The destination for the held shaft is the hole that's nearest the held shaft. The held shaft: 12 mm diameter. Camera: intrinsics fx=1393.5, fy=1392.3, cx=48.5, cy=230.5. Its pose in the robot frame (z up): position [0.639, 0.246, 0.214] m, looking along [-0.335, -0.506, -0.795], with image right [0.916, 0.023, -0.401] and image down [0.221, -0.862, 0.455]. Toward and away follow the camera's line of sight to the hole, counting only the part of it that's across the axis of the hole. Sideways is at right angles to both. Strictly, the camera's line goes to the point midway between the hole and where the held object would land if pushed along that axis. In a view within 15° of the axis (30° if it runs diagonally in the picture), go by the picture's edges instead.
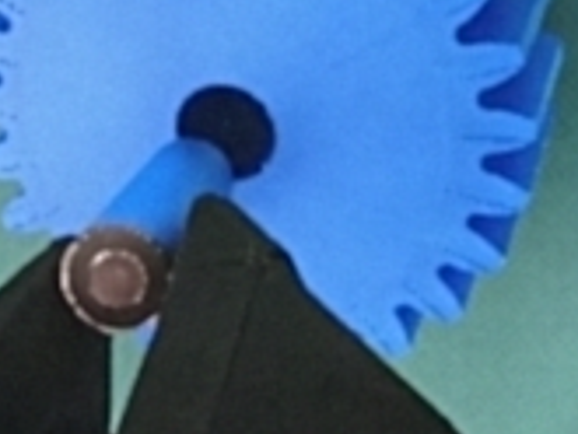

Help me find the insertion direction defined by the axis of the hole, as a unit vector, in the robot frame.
[0.00, 0.00, -1.00]
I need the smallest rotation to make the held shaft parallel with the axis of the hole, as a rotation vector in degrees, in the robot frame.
[15, -8, 0]
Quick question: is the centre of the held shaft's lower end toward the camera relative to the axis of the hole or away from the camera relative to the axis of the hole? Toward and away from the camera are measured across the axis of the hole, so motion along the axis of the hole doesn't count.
away
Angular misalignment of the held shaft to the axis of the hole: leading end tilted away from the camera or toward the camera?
away
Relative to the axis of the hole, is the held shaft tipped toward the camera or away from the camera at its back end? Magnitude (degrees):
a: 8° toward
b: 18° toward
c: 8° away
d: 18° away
b
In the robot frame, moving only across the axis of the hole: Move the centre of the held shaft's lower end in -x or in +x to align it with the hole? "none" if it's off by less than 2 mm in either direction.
+x
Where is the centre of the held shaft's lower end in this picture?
(189, 180)
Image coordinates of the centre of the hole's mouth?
(225, 133)
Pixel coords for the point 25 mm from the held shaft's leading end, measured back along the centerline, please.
(158, 223)
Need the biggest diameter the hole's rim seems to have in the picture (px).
99 px
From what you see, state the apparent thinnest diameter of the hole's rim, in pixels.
85 px
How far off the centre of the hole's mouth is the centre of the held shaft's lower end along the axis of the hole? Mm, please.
5 mm
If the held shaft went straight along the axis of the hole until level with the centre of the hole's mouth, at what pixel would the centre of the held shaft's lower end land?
(202, 163)
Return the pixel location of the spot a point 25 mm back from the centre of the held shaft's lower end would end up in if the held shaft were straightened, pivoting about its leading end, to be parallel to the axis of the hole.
(124, 267)
